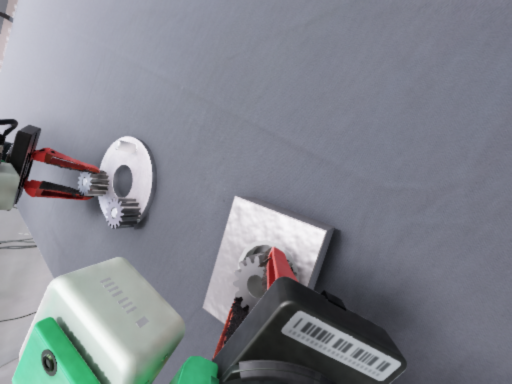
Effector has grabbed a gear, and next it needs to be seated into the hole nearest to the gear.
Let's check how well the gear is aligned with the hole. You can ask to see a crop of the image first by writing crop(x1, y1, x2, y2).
crop(210, 210, 350, 350)
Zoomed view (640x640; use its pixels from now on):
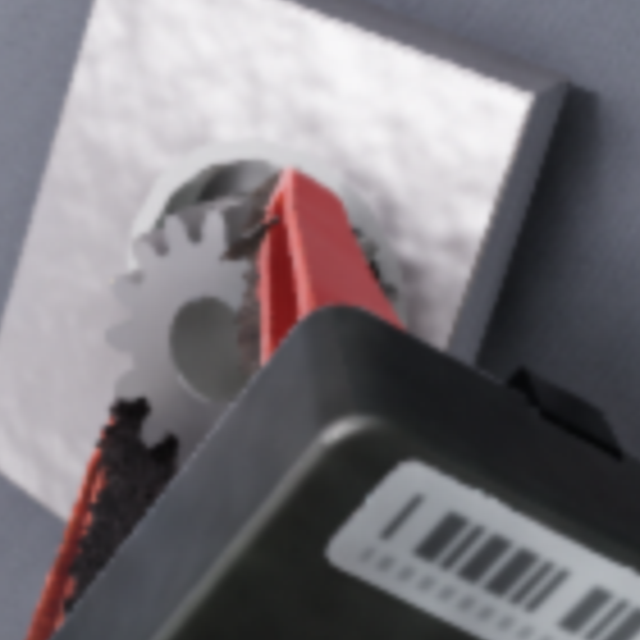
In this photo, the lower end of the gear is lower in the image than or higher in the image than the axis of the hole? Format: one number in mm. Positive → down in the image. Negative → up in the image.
+0.8
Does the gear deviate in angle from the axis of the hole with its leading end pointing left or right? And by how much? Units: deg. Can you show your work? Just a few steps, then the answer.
Leading end at (290, 310)
20 mm back along its center line: (229, 340)
If it were straight, that would be at (239, 347)
The difference has a component of 11.0 px left
At about 5.78 px/mm, that's 11.0 / 5.78 = 1.9 mm
Its back end leans asin(1.9 / 20) = 5° that way, so its leading end points right
Final answer: 5° right
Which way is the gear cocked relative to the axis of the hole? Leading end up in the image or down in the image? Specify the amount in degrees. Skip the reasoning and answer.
2° down
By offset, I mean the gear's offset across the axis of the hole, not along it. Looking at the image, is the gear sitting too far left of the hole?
No
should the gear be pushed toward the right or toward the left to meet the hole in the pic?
toward the left
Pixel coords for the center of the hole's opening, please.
(256, 294)
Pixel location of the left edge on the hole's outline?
(143, 275)
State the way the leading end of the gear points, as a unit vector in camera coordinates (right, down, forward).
[0.55, 0.08, 0.83]
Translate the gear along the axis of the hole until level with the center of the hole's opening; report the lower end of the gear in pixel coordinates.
(297, 305)
